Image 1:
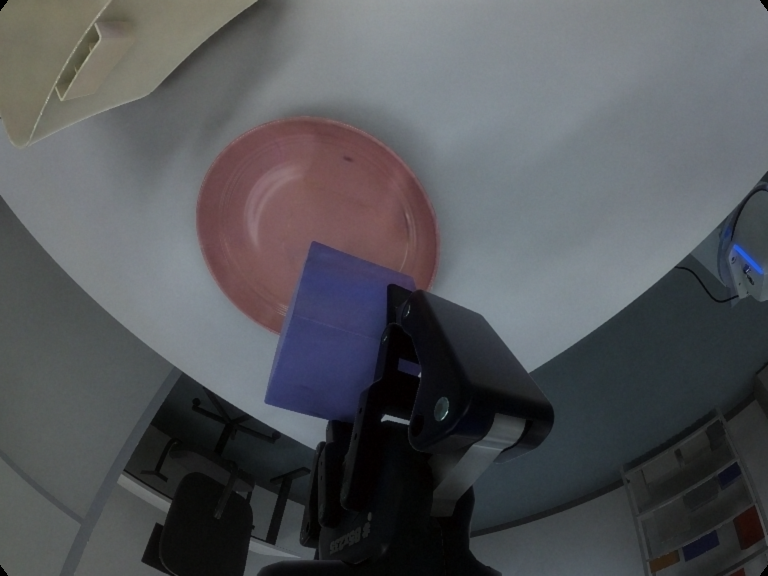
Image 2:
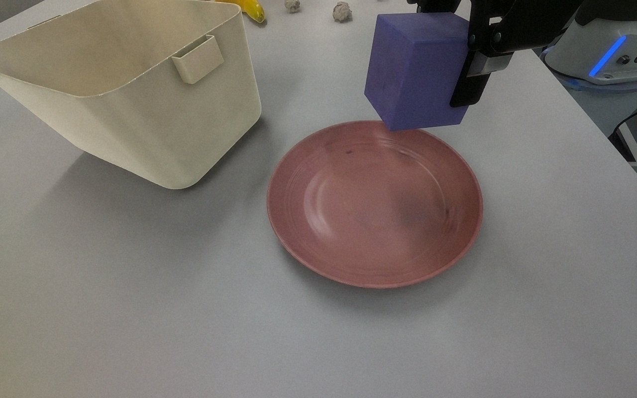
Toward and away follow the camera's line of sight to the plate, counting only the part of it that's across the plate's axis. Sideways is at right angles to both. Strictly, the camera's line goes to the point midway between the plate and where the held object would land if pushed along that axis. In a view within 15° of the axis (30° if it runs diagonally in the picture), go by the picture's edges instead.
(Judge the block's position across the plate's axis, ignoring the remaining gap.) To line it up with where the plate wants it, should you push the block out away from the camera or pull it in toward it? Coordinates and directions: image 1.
Push out

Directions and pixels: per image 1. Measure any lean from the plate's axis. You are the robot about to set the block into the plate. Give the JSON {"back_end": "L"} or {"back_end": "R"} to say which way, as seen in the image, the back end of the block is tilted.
{"back_end": "R"}

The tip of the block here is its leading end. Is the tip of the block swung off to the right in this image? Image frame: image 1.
No.

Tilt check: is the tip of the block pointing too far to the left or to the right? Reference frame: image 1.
left

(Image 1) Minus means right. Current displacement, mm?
-37 mm

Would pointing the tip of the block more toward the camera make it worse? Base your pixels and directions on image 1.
No
